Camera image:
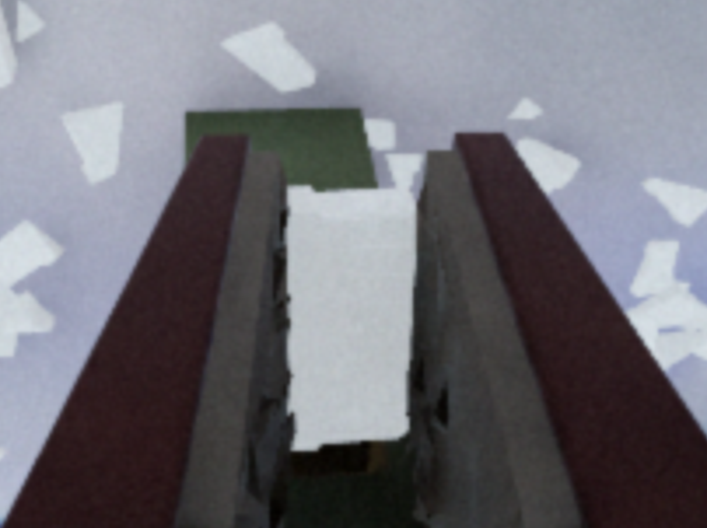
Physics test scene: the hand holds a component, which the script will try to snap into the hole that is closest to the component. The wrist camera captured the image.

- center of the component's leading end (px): (346, 430)
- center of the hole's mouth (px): (316, 444)
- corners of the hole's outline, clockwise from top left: (250, 419), (375, 414), (385, 471), (254, 477)
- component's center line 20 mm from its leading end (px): (349, 202)
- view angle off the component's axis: 53°
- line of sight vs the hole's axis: 38°
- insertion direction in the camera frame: [-0.02, 0.69, 0.73]
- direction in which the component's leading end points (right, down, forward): [0.02, 0.85, 0.52]
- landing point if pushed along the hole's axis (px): (345, 439)
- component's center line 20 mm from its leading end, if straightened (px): (366, 242)
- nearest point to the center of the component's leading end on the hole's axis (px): (317, 435)

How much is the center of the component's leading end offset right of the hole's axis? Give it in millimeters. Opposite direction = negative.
2.3

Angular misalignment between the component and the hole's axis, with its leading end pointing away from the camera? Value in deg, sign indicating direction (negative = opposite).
-15

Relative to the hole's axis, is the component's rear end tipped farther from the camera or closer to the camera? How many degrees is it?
farther, 15°

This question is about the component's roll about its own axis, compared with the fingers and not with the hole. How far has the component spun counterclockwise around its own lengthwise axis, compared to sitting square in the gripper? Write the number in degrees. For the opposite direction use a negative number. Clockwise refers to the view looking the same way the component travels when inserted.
7

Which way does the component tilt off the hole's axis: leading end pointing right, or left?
right

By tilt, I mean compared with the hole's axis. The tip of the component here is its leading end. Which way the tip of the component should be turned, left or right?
It should be turned to the left.

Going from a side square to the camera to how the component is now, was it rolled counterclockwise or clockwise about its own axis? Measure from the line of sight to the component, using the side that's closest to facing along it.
counterclockwise

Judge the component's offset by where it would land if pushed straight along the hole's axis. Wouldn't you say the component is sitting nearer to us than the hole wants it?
No

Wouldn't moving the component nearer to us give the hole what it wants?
Yes
